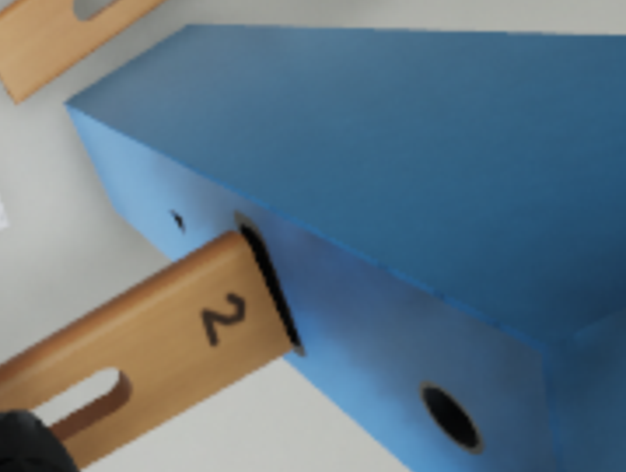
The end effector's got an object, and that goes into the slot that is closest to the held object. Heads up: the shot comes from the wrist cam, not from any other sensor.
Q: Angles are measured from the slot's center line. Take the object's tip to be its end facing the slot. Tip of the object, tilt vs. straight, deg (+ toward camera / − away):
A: -4°
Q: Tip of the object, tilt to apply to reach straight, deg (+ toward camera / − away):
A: 4°
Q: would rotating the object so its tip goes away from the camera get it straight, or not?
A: no
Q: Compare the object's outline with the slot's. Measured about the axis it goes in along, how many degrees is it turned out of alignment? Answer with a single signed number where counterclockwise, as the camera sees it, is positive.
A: +8 degrees
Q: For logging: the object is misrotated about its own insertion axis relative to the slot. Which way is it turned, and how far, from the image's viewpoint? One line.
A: counterclockwise 8 degrees
